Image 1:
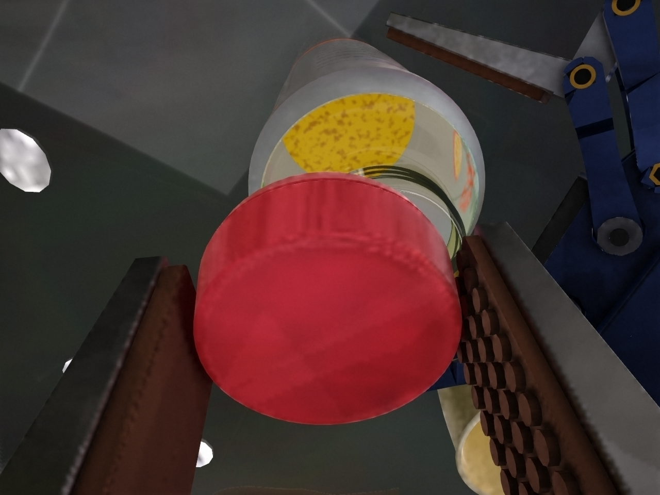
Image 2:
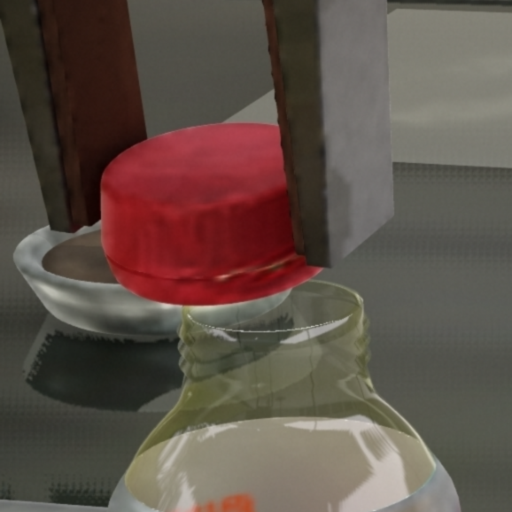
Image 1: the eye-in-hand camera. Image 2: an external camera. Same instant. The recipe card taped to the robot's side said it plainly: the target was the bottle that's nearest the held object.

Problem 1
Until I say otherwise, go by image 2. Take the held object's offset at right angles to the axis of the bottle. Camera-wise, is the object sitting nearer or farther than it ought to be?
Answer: farther
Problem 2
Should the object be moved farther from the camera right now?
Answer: No
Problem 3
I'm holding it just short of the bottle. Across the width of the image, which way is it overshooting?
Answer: To the left.
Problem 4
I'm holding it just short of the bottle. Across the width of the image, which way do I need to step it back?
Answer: To the right.
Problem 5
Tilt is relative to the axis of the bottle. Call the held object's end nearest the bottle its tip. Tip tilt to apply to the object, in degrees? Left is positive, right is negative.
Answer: +3.8°
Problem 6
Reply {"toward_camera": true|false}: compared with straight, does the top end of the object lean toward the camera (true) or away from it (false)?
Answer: {"toward_camera": true}
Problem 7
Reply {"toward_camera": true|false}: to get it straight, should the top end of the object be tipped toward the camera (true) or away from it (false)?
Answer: {"toward_camera": false}
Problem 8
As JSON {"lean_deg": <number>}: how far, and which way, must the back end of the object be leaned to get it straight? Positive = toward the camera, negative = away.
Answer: {"lean_deg": -6.9}
